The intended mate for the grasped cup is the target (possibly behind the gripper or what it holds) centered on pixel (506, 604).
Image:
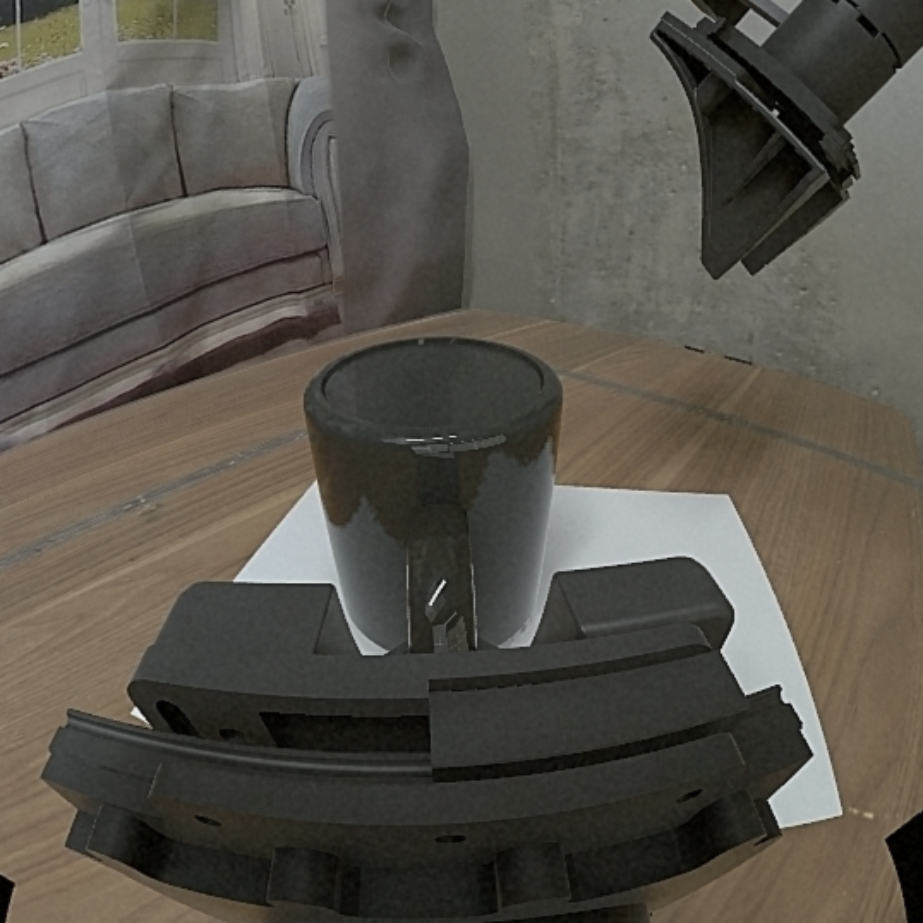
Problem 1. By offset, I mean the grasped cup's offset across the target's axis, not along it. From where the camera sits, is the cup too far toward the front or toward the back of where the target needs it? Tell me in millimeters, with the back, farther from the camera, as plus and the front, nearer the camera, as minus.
+9 mm
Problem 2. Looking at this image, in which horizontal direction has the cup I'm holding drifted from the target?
To the left.
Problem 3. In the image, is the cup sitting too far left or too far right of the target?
Left
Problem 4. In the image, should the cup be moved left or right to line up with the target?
Right
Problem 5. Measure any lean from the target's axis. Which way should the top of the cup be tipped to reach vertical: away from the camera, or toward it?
away
